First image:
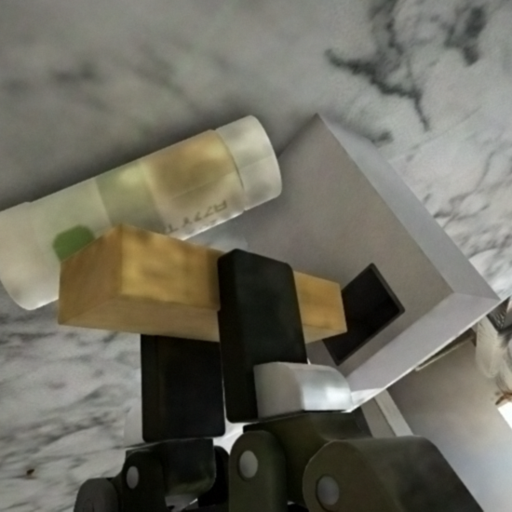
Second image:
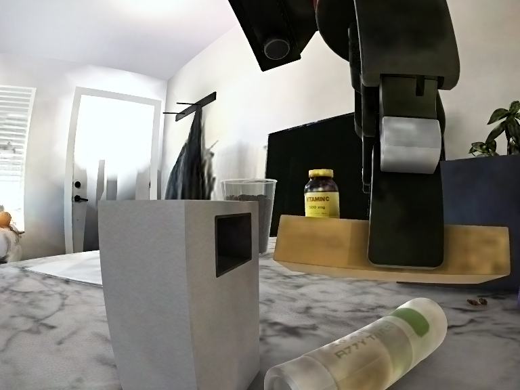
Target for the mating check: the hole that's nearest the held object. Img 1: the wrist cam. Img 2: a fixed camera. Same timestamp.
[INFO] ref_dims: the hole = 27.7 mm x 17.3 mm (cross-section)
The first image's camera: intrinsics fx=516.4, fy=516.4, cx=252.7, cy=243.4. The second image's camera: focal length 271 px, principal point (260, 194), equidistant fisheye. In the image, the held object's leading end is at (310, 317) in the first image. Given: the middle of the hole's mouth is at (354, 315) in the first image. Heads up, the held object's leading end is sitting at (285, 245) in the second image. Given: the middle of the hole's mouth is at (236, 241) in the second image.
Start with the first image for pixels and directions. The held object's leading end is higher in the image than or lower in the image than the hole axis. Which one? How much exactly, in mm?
2 mm lower
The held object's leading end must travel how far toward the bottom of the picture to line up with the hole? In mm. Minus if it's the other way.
-2
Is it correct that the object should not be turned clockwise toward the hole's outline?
Yes
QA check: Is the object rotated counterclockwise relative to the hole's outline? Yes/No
No
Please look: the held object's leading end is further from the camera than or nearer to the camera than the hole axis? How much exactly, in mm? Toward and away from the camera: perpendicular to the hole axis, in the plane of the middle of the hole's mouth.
5 mm further
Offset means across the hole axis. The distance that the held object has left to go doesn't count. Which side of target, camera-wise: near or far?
Far.
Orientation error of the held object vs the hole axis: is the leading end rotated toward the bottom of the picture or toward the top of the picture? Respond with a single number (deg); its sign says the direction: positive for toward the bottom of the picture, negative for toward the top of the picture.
5
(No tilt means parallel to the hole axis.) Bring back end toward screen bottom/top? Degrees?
Toward screen bottom, 5°
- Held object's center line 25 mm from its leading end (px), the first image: (253, 307)
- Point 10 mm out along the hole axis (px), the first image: (336, 313)
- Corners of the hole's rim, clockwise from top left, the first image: (314, 318), (370, 267), (400, 311), (338, 362)
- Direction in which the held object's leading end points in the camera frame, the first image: [0.70, 0.21, 0.68]
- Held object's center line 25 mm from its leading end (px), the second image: (358, 252)
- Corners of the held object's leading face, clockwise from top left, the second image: (280, 213), (296, 234), (290, 271), (272, 260)
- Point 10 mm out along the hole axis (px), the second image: (263, 242)
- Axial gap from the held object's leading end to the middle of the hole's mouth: 17 mm
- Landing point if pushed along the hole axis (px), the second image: (241, 243)
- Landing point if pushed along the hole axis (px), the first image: (342, 319)
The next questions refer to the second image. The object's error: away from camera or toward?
Away from the camera.
